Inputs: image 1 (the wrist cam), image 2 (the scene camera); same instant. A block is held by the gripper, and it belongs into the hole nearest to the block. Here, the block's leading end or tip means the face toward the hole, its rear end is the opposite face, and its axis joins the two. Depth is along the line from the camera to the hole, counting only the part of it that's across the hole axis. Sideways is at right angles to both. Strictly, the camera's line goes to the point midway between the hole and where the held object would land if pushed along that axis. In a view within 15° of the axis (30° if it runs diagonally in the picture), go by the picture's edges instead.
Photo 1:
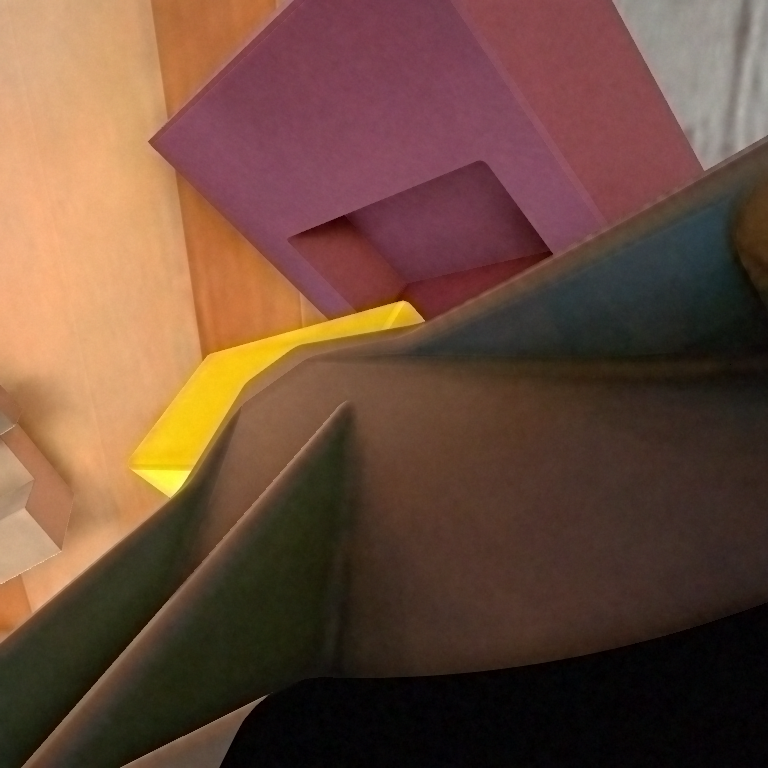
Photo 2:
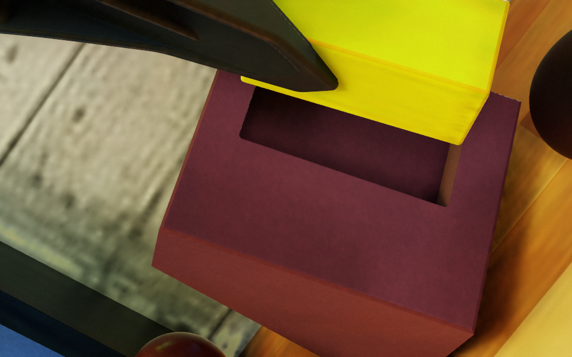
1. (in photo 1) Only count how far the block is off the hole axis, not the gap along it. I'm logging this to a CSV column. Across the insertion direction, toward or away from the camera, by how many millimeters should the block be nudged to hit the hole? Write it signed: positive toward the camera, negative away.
-7

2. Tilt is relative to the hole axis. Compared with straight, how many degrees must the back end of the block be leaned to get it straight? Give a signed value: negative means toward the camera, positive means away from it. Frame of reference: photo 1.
+4.9°
